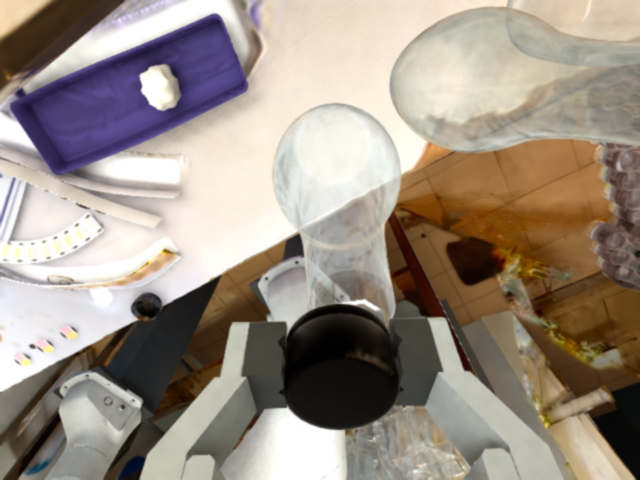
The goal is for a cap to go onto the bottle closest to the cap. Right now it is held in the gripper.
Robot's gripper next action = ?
Swing the cap's rear end 2.8° toward the viewer, pivoting on its leading end. Shift the cap 5.0 mm to the right. Then slide it straight on.

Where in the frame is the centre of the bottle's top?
(353, 332)

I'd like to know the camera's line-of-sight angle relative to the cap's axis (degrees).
43.9

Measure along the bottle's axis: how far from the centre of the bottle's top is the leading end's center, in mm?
4.6 mm

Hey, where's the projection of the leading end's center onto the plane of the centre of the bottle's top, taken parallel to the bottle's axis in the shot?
(337, 333)
